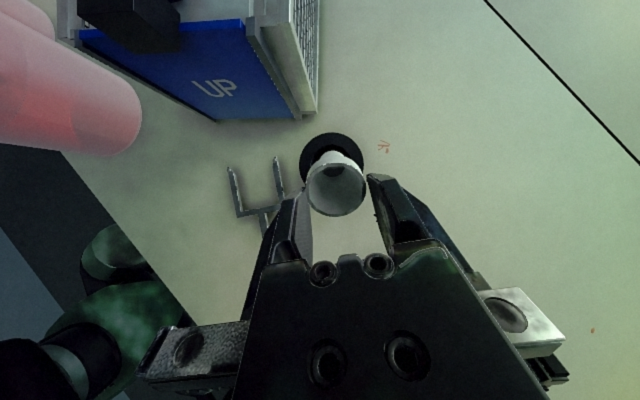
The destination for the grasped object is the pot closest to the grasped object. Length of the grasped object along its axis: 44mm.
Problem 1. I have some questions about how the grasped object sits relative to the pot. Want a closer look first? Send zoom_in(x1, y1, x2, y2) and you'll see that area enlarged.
zoom_in(270, 110, 380, 220)
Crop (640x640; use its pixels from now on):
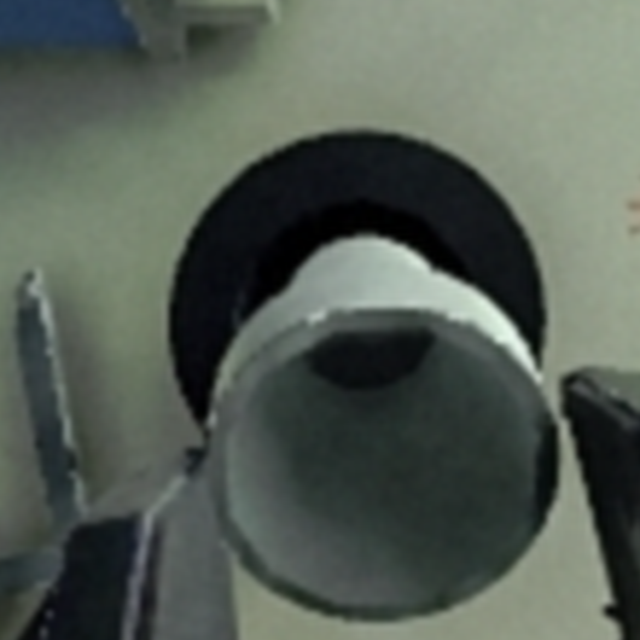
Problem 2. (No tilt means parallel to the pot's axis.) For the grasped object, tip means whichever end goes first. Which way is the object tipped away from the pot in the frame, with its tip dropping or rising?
rising
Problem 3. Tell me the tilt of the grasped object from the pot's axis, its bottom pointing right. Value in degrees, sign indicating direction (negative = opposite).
-4
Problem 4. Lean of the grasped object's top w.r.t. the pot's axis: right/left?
right
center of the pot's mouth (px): (353, 320)
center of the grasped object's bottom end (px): (363, 316)
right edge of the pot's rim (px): (471, 318)
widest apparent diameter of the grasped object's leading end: 164 px
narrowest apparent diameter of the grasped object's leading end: 155 px
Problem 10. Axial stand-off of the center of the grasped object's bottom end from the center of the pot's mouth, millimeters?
Unclear from nearly end-on: roughly 5 to 21 mm. A look from the side would help.
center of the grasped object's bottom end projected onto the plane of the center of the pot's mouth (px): (365, 324)
